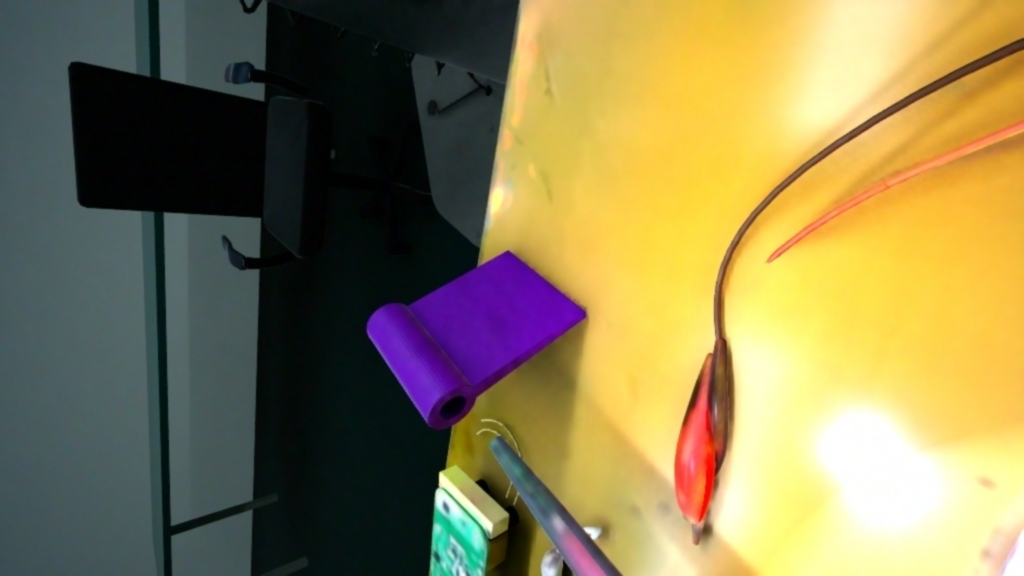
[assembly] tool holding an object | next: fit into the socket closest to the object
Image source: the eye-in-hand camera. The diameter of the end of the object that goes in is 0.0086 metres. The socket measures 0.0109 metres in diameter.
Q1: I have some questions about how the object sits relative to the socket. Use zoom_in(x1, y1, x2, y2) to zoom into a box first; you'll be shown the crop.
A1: zoom_in(390, 320, 600, 530)
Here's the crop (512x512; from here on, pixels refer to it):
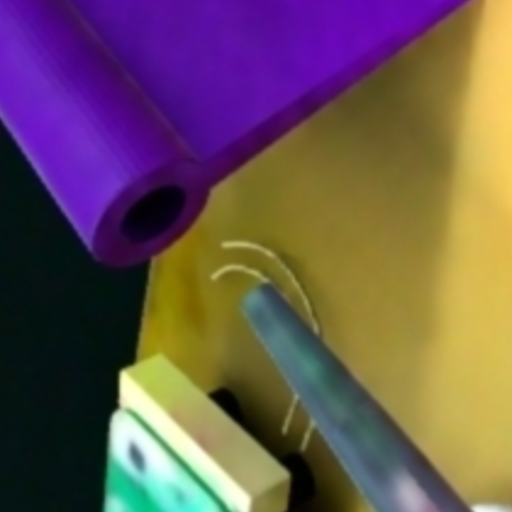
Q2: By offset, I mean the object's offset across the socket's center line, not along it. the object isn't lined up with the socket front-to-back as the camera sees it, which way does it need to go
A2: back, away from the camera
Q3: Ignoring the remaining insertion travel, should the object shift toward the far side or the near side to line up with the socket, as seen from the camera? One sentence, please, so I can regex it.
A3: It should shift toward the far side.
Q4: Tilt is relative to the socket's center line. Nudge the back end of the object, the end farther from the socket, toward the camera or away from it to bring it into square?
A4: Toward the camera
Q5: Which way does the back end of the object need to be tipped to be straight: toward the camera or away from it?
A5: The back end needs to be tipped toward the camera.
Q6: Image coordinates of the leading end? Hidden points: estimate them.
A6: (256, 295)
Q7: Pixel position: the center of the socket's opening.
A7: (153, 215)
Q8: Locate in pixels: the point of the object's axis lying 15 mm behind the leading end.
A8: (327, 388)
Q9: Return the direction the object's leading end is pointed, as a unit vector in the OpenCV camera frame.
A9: [-0.61, -0.59, 0.53]
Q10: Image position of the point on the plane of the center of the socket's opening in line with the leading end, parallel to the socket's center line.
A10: (175, 191)
